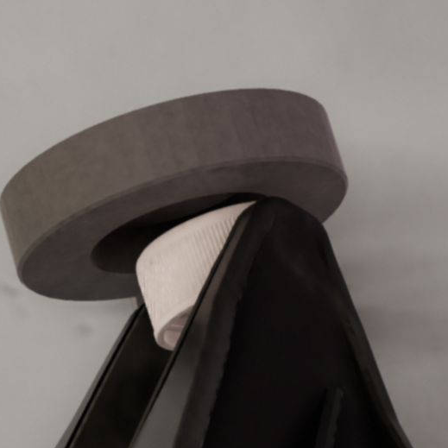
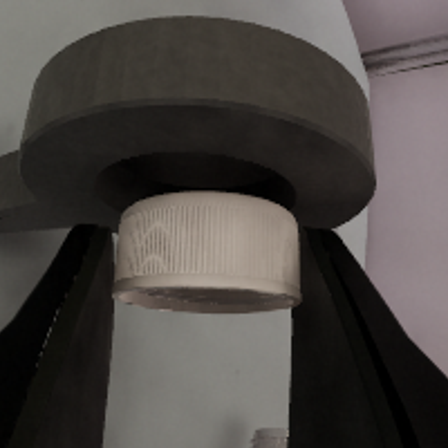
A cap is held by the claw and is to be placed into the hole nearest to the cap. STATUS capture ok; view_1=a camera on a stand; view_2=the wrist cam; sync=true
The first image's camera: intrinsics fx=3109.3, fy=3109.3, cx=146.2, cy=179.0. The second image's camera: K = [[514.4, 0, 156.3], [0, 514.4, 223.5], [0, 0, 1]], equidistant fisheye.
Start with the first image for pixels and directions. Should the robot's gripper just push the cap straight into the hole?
Not yet. Swing the cap's rear end 2.4° left, pivoting on its leading end. Move the cap 5.1 mm left. Then push it straight in.
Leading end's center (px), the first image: (217, 236)
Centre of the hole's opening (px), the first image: (184, 233)
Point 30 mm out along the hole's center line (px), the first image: (234, 402)
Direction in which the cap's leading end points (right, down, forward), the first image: [-0.30, -0.89, 0.34]
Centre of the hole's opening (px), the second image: (194, 197)
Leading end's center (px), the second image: (209, 218)
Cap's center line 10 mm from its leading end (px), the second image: (207, 278)
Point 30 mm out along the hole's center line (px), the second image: (180, 390)
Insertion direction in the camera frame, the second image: [0.09, -0.95, 0.31]
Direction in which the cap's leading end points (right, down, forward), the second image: [0.06, -0.96, 0.28]
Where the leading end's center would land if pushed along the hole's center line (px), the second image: (209, 208)
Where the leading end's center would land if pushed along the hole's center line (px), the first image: (214, 226)
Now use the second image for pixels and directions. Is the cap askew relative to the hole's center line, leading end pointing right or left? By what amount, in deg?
Left, 1.7°
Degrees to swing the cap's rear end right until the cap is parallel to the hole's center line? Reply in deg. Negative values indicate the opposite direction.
-1.7
